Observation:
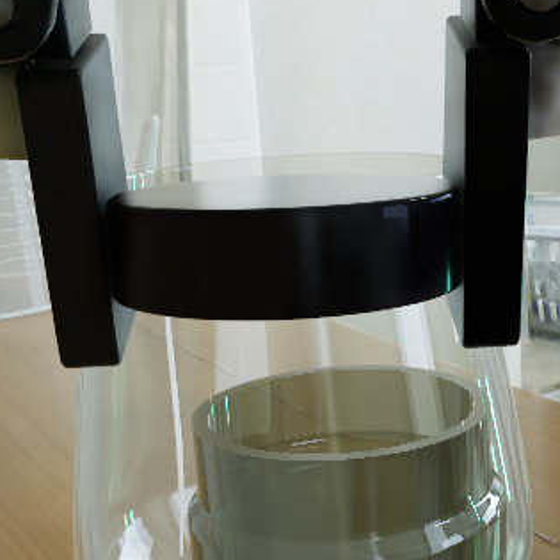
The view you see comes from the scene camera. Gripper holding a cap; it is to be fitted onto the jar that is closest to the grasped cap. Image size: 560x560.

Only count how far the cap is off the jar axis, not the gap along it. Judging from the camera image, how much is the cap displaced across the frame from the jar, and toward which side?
5.4 mm toward the left

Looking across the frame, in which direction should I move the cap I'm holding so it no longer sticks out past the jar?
To the right.

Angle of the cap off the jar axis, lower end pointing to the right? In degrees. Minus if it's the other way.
-1

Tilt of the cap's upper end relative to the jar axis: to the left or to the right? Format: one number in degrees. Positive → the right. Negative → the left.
1

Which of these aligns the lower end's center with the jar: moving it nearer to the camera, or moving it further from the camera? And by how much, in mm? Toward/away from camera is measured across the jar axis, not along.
Nearer, 2.2 mm

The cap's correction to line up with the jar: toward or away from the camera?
Toward

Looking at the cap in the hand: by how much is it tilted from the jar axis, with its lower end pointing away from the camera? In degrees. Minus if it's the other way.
-1

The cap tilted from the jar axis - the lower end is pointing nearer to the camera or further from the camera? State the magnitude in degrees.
Nearer, 1°

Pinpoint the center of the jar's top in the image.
(340, 406)

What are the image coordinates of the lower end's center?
(289, 284)

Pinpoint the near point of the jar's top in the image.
(348, 459)

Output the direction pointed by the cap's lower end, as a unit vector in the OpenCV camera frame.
[0.03, 0.97, 0.24]

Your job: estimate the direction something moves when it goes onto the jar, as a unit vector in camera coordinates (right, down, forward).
[0.06, 0.96, 0.26]

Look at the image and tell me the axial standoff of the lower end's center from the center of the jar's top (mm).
16.1 mm

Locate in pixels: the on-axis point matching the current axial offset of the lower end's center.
(332, 284)

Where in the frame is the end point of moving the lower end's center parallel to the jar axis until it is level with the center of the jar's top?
(299, 404)

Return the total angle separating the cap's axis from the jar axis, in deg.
2°
